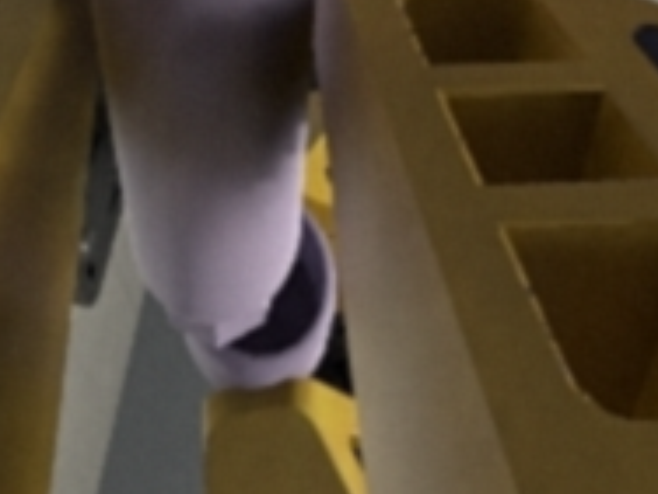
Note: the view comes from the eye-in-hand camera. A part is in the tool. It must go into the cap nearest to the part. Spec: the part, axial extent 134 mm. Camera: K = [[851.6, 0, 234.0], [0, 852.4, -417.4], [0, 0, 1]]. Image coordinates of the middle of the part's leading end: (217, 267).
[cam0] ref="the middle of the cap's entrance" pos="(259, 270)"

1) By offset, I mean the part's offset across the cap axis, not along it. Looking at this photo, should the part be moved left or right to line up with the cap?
It should be moved right.

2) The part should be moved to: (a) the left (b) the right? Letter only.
b

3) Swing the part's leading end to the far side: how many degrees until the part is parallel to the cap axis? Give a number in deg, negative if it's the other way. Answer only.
-0.8

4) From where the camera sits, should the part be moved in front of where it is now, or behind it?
behind

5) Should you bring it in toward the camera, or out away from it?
Out away from it

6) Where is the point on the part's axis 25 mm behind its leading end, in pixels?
(213, 179)

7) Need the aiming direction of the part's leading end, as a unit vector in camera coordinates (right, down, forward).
[0.01, 0.85, 0.53]

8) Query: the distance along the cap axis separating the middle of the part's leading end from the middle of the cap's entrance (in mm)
3 mm

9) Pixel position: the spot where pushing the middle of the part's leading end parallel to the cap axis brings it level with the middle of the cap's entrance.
(216, 278)

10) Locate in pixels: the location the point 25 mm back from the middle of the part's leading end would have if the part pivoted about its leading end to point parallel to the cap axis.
(224, 177)

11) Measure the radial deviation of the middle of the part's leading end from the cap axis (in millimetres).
6 mm
